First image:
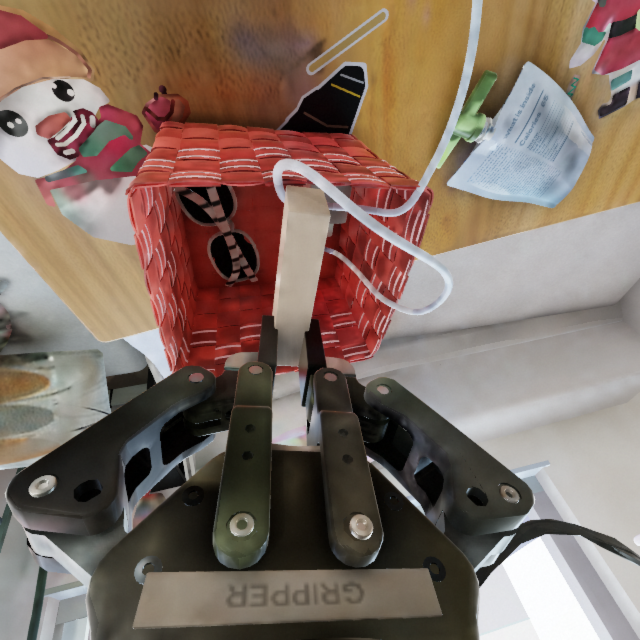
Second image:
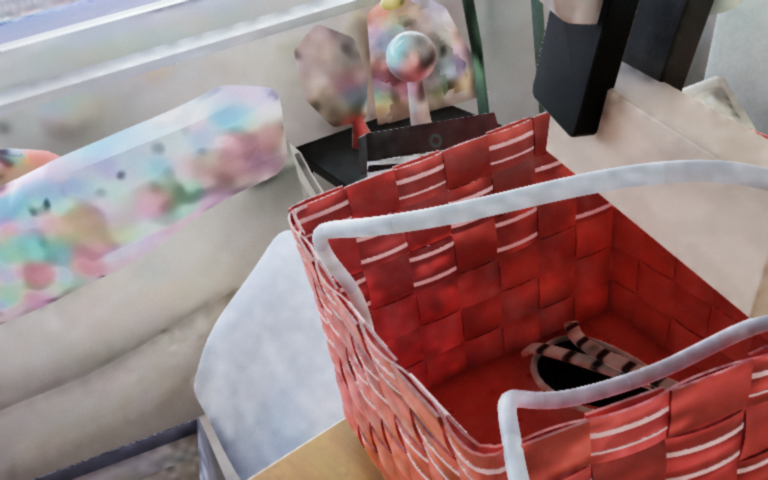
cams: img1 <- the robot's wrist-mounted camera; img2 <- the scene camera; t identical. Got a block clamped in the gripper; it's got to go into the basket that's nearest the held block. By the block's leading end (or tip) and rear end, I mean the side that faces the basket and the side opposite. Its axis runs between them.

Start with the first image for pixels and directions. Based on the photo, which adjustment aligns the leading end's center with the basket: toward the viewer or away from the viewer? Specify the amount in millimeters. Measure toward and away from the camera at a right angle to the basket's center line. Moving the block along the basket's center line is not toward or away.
29.1 mm away
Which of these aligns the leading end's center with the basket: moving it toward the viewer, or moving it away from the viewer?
away
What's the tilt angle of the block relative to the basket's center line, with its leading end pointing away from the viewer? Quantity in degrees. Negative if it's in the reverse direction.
7.9
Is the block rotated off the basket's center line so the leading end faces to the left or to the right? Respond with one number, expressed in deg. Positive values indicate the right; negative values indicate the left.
6.8
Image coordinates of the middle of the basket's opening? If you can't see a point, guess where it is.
(286, 292)
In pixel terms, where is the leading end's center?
(293, 269)
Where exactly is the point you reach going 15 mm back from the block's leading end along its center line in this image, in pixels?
(295, 287)
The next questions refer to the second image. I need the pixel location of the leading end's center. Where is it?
(658, 215)
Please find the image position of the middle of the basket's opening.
(577, 237)
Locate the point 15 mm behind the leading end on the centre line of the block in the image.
(672, 153)
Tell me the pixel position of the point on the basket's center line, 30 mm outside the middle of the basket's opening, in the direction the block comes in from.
(571, 131)
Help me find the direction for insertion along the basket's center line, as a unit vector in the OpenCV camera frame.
[0.17, 0.86, 0.49]
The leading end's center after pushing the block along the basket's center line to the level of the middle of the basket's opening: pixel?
(658, 286)
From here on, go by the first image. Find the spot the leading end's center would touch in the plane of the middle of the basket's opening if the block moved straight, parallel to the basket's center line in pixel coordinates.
(286, 245)
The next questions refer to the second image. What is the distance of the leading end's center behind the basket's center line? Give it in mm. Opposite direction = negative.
-23.2
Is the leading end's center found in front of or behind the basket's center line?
in front
